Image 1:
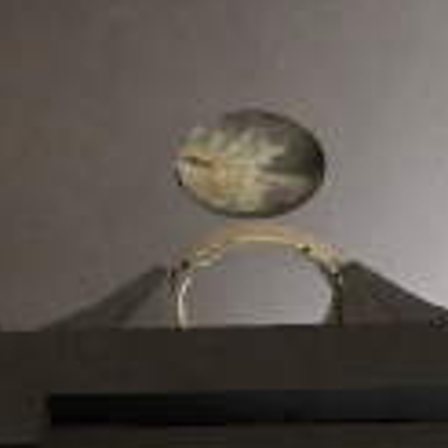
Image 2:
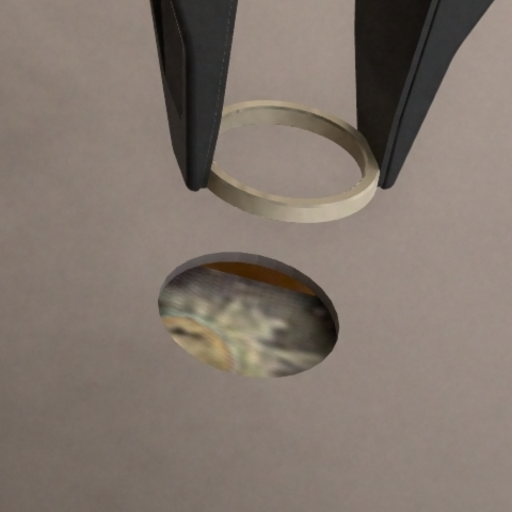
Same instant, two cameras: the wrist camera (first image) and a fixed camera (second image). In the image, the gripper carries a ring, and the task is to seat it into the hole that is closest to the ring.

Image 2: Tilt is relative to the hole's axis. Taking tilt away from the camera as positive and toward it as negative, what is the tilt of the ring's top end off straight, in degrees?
+6°

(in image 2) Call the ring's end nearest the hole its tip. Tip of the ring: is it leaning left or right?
Right.

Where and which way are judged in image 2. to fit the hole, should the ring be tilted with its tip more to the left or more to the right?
left

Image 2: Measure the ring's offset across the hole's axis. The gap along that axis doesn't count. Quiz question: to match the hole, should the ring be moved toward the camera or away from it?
Toward it

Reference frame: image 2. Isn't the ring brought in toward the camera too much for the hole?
No

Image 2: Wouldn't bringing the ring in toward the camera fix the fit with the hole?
Yes
